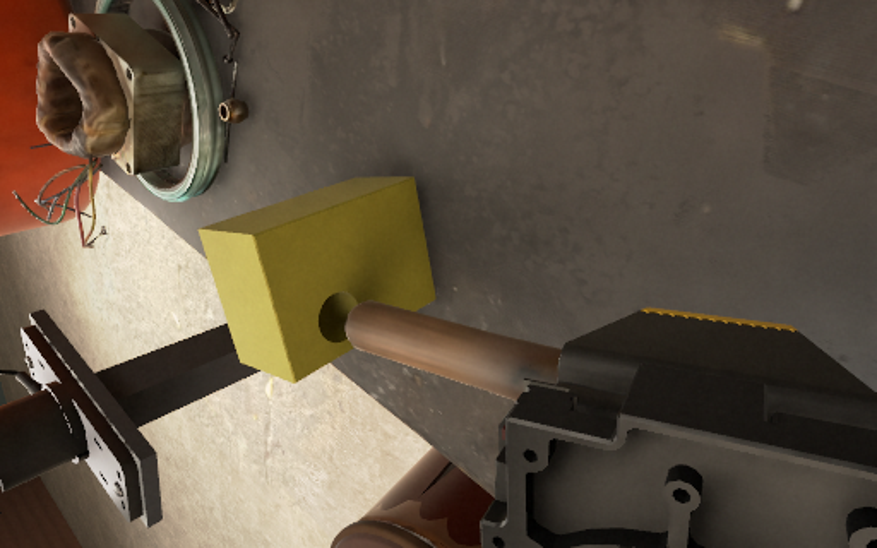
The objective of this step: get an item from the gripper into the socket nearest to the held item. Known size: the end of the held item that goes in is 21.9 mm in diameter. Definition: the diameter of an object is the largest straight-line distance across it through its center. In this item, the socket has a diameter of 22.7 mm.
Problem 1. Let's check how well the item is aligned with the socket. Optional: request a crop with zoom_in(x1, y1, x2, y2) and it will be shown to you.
zoom_in(250, 210, 510, 470)
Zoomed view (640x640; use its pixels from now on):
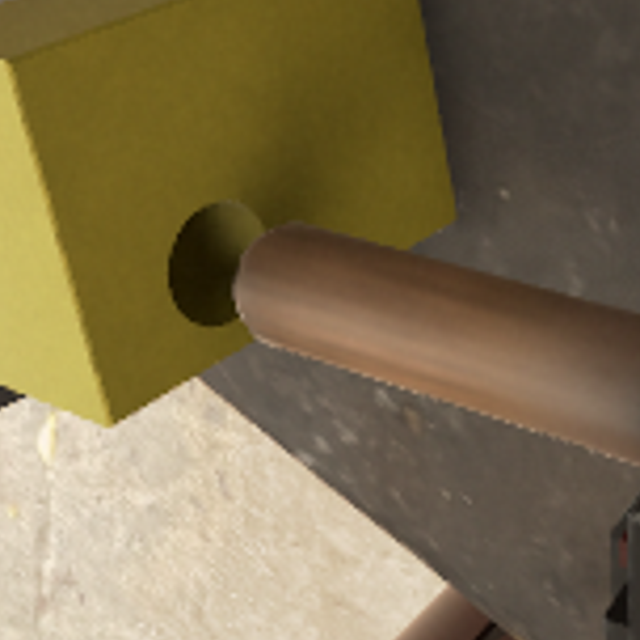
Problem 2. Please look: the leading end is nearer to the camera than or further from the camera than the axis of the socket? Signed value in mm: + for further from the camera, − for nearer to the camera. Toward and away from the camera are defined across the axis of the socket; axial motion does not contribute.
5.4
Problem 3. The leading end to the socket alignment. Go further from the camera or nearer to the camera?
Nearer
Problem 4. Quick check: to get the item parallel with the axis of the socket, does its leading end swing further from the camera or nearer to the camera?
Further
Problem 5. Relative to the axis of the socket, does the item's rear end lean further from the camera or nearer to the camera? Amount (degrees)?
5 degrees further
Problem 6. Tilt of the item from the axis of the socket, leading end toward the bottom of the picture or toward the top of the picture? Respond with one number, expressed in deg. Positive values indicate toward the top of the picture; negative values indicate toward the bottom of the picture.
2
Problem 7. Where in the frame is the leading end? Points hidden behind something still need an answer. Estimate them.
[267, 277]
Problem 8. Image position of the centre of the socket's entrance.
[219, 264]
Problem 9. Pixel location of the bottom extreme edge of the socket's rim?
[203, 326]
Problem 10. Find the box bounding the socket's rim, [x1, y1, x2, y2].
[168, 200, 268, 327]
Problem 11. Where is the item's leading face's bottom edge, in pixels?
[253, 328]
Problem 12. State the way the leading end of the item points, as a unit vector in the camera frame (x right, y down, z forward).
[-0.79, -0.16, 0.60]
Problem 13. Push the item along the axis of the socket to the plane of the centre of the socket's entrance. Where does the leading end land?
[241, 271]
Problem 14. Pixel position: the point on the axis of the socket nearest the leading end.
[245, 270]
